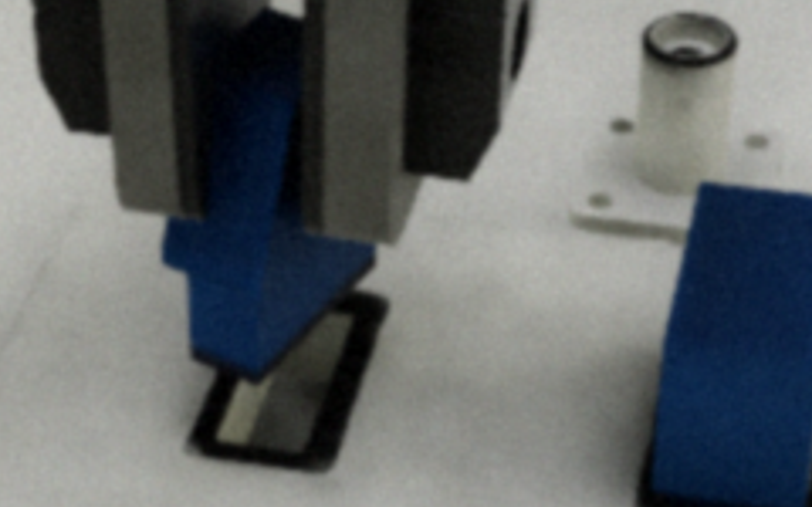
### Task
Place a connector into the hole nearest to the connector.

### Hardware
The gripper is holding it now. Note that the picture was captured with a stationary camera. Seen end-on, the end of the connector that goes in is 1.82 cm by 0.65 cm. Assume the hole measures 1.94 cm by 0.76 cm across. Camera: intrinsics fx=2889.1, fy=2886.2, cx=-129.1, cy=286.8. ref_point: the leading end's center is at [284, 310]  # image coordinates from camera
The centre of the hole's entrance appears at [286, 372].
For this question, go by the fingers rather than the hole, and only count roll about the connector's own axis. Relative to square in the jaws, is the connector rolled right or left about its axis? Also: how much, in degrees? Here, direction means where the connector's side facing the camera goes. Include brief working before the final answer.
Across its leading end, its midline runs from [251, 297] to [318, 323]
Square in the fingers, that would run from [246, 304] to [323, 316]
So it's rolled about 18° left
=> left, 18 degrees

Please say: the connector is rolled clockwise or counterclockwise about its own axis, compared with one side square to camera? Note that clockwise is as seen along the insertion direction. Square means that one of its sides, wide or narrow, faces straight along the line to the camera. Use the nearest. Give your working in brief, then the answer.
Across its leading end, its midline runs from [251, 297] to [318, 323]
Square to the camera, that would run from [245, 311] to [324, 309]
So it's rolled about 33° clockwise
=> clockwise

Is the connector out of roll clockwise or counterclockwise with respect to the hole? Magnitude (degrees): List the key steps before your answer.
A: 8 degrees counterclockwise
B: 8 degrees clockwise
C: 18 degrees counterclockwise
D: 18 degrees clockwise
Across its leading end, its midline runs from [251, 297] to [318, 323]
Matched to the hole, that would run from [246, 304] to [323, 316]
So it's rolled about 18° clockwise
=> D

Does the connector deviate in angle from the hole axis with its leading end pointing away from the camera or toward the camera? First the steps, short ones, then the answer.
Leading end at [284, 310]
20 mm back along its center line: [280, 113]
If it were straight, that would be at [280, 109]
The difference has a component of 4.1 px toward the camera
At about 7.25 px/mm, that's 4.1 / 7.25 = 0.6 mm
Its top leans asin(0.6 / 20) = 2° that way, so its leading end points away from the camera
=> away

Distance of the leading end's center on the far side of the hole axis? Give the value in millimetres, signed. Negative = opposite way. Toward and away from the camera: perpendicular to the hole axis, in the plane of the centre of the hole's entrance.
+0.5

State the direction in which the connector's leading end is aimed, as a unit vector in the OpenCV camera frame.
[0.11, 0.77, 0.63]

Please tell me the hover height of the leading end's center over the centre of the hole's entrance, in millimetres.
6.2 mm

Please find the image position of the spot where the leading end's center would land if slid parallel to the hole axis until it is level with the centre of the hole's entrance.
[286, 368]

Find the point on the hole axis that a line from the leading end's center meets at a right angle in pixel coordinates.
[285, 314]

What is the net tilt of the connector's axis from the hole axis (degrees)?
2 degrees
